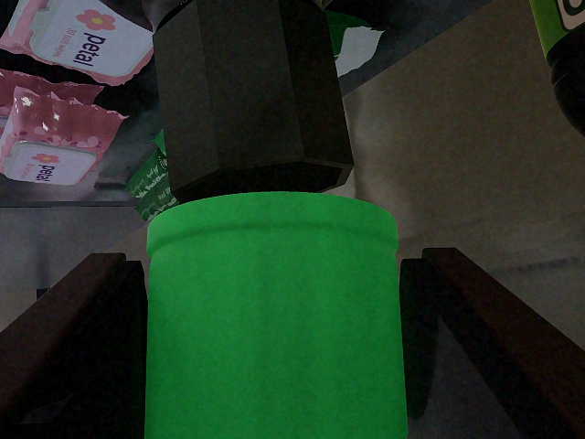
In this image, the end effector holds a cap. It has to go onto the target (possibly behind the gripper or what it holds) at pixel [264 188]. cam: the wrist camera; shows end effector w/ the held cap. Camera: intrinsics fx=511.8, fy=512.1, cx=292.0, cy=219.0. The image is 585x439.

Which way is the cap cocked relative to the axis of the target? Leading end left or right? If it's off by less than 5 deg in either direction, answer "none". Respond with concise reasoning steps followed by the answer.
Leading end at [273, 232]
20 mm back along its center line: [276, 402]
If it were straight, that would be at [299, 397]
The difference has a component of 22.4 px left
At about 8.65 px/mm, that's 22.4 / 8.65 = 2.6 mm
Its rear end leans asin(2.6 / 20) = 7° that way, so its leading end points right
Answer: right
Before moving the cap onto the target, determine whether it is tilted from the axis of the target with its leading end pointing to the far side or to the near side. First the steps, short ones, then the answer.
If it were straight, the cap would be seen about 81° from end-on
It's seen about 74° from end-on
Its rear end leans 81 - 74 = 7° to the near side, so its leading end points to the far side
Answer: far side
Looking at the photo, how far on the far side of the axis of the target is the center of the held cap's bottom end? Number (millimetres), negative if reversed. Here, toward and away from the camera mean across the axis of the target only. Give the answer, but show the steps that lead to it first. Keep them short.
Leading end at [273, 232], target at [264, 188]
Gap along the axis ≈ 6.6 mm
Pushed straight on, it lands at [265, 181]
Its miss has a component of 6.6 px to the near side
Scale that way ≈ 1.87 px/mm
Offset = 6.6 / 1.87 = 3.5 mm
Answer: -3.5
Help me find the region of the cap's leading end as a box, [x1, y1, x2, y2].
[147, 190, 396, 258]
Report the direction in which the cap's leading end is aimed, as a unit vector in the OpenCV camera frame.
[-0.03, -0.96, 0.29]
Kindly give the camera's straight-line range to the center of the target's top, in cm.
6.9 cm
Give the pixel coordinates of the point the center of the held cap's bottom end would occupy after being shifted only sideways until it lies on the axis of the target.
[272, 236]
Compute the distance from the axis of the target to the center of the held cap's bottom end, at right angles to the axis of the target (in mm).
3.6
